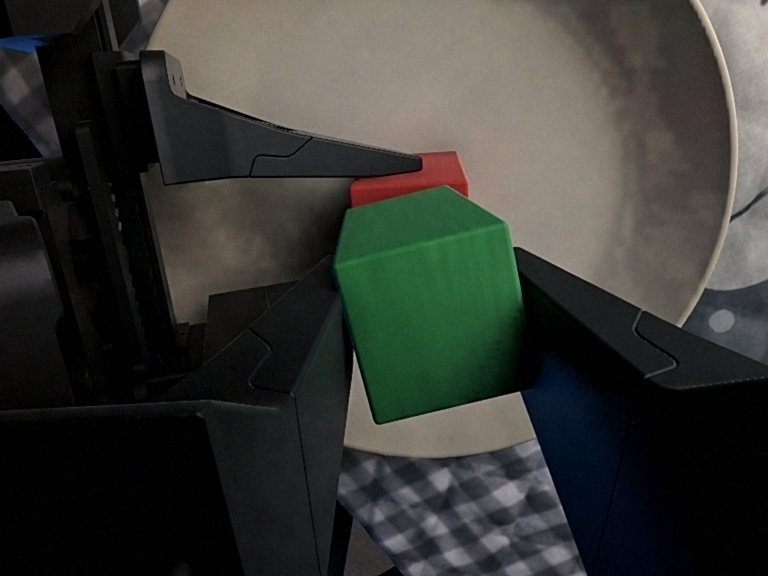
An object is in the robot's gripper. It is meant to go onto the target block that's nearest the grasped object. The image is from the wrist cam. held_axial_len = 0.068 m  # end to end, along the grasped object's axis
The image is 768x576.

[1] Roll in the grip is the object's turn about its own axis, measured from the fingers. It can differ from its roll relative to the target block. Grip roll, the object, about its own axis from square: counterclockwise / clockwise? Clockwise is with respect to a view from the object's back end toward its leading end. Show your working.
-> Across its leading end, its midline runs from (357, 260) to (458, 235)
Square in the fingers, that would run from (356, 250) to (459, 245)
So it's rolled about 11° counterclockwise
Final answer: Counterclockwise

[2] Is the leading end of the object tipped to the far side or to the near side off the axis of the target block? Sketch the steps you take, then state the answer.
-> Leading end at (408, 248)
50 mm back along its center line: (427, 298)
If it were straight, that would be at (397, 325)
The difference has a component of 29.6 px to the near side
At about 4.91 px/mm, that's 29.6 / 4.91 = 6.0 mm
Its back end leans asin(6.0 / 50) = 7° that way, so its leading end points to the far side
Final answer: Far side

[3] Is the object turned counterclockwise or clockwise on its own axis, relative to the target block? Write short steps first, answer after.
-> Across its leading end, its midline runs from (357, 260) to (458, 235)
Matched to the target block, that would run from (356, 252) to (459, 244)
So it's rolled about 10° counterclockwise
Final answer: Counterclockwise

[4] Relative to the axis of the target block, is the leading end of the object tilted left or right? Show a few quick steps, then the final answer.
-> Leading end at (408, 248)
50 mm back along its center line: (427, 298)
If it were straight, that would be at (397, 325)
The difference has a component of 25.6 px right
At about 5.35 px/mm, that's 25.6 / 5.35 = 4.8 mm
Its back end leans asin(4.8 / 50) = 6° that way, so its leading end points left
Final answer: Left

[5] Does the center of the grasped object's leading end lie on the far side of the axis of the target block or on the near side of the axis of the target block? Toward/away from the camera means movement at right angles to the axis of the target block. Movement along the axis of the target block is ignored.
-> Far side

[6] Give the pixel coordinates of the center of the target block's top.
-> (410, 242)

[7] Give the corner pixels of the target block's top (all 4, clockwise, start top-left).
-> (347, 186), (468, 179), (471, 294), (357, 299)

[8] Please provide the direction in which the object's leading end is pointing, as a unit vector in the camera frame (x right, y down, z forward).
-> [-0.03, -0.25, 0.97]

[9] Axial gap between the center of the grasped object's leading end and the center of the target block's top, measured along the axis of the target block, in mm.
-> 3.8 mm

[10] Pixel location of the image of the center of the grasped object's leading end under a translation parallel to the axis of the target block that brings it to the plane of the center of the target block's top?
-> (408, 244)

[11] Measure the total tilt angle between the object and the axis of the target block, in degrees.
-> 9°
